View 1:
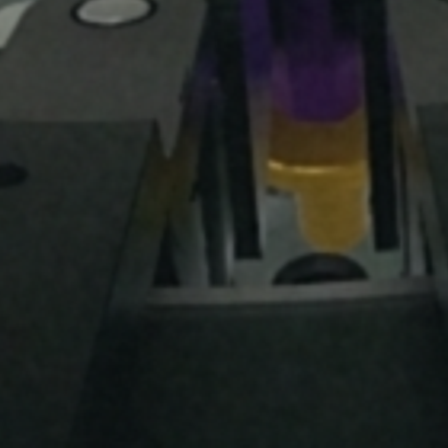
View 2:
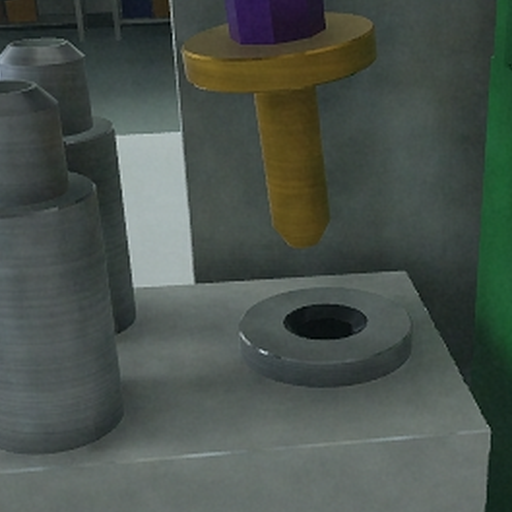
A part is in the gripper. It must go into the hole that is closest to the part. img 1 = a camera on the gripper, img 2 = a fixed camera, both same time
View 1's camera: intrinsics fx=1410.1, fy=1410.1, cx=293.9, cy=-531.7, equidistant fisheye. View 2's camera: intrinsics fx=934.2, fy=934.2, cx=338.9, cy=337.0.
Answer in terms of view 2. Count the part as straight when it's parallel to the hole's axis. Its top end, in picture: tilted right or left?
left
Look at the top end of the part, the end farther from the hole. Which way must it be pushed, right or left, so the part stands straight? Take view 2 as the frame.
Right
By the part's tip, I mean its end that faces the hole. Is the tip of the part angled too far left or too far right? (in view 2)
Too far right
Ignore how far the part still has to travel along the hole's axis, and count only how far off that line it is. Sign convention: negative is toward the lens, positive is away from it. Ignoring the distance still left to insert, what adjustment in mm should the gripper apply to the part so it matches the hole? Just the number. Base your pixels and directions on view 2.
4.5
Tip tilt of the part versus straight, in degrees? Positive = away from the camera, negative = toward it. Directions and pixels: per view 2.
+3°
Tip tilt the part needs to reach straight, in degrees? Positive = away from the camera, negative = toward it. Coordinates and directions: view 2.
-3°
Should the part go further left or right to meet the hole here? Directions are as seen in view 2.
right
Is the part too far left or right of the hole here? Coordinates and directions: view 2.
left
